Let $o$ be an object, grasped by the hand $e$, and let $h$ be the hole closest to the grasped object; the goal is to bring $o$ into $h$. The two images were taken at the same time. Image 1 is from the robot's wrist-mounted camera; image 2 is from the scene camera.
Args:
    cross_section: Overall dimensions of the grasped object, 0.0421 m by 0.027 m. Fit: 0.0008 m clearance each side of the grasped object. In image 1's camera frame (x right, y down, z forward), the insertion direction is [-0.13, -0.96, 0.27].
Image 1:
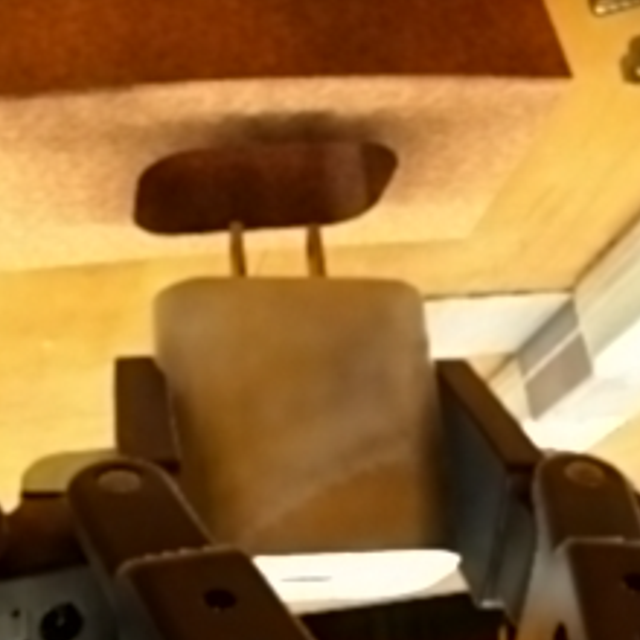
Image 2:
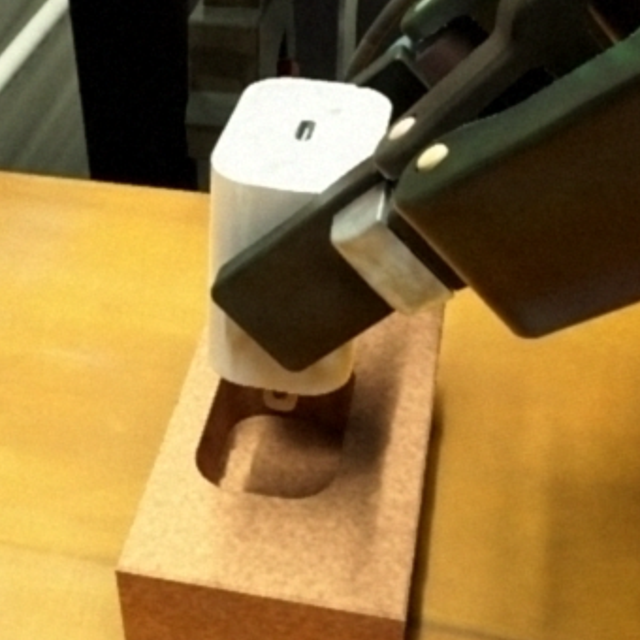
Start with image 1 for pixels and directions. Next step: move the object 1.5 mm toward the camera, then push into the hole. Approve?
Not yet. That move goes the wrong way. Swing the object's rear end 4 deg right and 4 deg away from the camera, pivoting on its leading end. Shift the object 1.5 mm away from the camera. Then slide it straight in.
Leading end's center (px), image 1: (273, 228)
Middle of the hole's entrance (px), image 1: (264, 191)
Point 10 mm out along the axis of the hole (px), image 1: (275, 243)
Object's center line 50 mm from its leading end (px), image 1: (303, 528)
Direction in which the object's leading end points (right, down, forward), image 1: [-0.04, -0.95, 0.31]
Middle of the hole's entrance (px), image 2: (277, 415)
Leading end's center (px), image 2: (285, 388)
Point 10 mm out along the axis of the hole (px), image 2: (277, 380)
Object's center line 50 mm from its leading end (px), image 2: (302, 168)
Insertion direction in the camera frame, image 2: [0.05, 0.76, 0.64]
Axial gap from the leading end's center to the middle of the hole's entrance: 7.9 mm
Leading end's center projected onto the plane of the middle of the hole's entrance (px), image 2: (285, 416)
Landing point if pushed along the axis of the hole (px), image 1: (265, 186)

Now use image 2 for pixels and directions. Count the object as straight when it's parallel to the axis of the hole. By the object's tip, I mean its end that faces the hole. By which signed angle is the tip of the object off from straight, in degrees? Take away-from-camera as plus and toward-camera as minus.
-5°

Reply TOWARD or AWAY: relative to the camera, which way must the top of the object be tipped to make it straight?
TOWARD
